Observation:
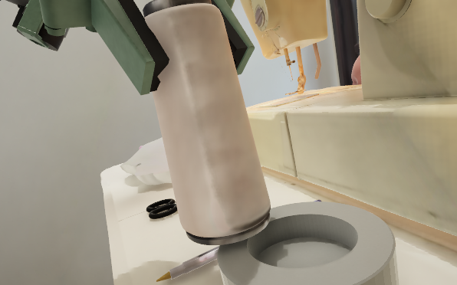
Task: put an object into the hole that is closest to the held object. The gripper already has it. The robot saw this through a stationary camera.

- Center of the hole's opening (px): x=299, y=237
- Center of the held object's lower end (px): x=228, y=224
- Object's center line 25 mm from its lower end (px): x=219, y=186
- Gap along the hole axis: 3 mm
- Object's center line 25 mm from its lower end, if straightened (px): x=219, y=186
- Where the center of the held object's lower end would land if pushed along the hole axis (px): x=229, y=228

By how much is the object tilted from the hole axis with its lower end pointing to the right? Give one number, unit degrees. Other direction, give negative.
0

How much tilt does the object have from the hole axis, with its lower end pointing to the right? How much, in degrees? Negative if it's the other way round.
0

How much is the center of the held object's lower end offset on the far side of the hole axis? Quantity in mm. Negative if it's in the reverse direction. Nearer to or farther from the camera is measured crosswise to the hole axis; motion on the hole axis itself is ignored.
26

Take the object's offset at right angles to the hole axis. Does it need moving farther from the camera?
No.
